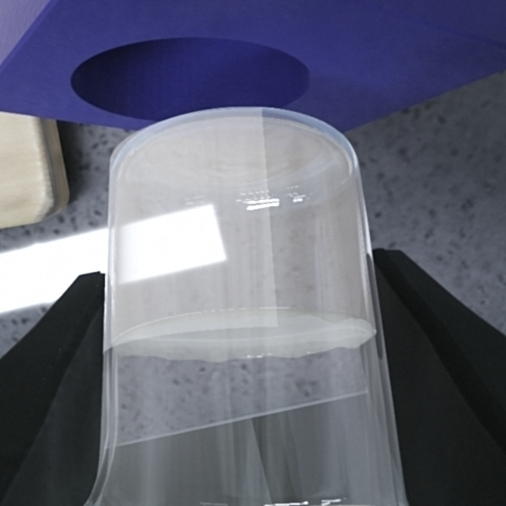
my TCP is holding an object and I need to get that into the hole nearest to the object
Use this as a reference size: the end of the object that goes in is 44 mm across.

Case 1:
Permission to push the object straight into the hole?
No. Swing the object's rear end 8.3° away from the viewer, pivoting on its leading end. Shift the object 7.4 mm to the left and 2.2 mm away from the viewer. Then push it straight in.
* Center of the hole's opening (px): [192, 87]
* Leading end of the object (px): [233, 150]
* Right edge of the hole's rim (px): [310, 84]
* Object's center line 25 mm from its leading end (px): [241, 289]
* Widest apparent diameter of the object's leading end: 221 px
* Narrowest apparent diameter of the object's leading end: 89 px
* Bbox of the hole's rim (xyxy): [70, 37, 310, 122]
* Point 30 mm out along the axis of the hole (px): [194, 245]
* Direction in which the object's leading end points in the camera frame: [-0.04, -0.89, 0.45]
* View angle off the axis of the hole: 69.6°
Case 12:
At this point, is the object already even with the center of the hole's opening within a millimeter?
No
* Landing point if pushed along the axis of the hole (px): [231, 81]
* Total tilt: 8.4°
